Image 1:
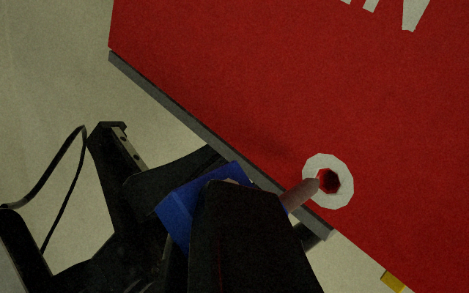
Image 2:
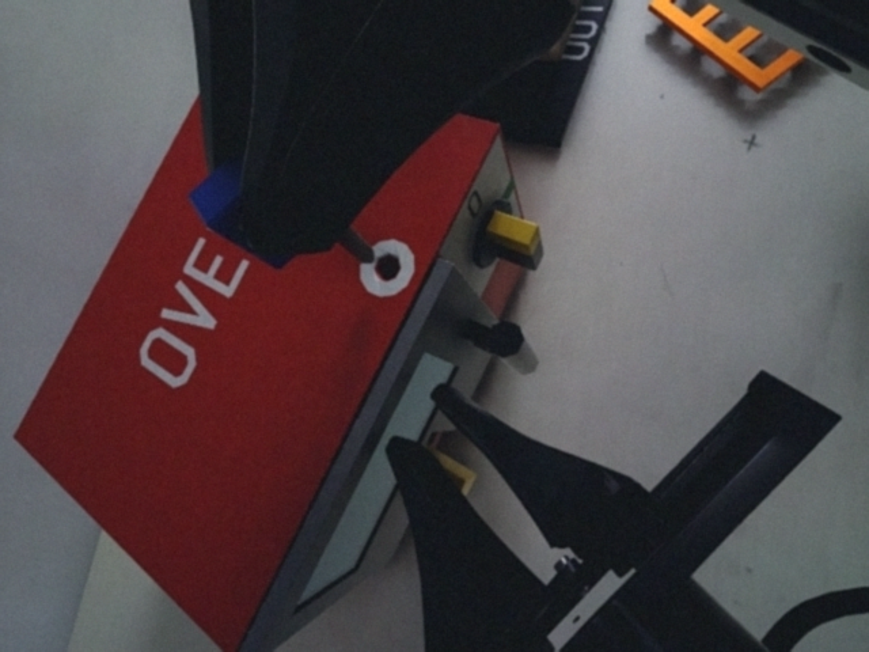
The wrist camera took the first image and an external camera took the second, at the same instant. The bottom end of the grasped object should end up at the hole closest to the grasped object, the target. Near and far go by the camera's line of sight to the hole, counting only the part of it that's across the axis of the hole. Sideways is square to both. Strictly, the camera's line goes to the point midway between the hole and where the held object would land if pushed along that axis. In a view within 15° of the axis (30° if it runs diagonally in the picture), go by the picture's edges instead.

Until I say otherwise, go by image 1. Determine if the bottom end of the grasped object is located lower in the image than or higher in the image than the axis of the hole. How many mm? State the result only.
Higher, 1.7 mm
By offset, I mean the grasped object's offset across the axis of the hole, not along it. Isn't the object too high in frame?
Yes
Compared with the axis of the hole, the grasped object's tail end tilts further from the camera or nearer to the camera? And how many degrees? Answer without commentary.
Nearer, 1°
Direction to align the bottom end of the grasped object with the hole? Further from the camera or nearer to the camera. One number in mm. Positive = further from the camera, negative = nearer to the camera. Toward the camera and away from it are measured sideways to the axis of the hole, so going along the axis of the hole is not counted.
1.7
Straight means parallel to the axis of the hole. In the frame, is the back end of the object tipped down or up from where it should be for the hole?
down
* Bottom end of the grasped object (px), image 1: (317, 181)
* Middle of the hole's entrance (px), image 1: (326, 181)
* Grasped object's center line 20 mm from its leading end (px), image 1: (285, 203)
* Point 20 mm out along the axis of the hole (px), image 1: (294, 200)
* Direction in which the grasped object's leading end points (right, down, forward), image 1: [0.62, -0.28, 0.73]
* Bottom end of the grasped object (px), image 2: (371, 260)
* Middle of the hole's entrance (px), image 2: (386, 267)
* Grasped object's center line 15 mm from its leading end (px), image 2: (351, 241)
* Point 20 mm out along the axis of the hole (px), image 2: (359, 246)
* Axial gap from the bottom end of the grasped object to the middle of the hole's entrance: 6.8 mm
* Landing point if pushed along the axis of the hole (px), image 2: (380, 267)
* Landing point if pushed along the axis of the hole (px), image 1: (327, 175)
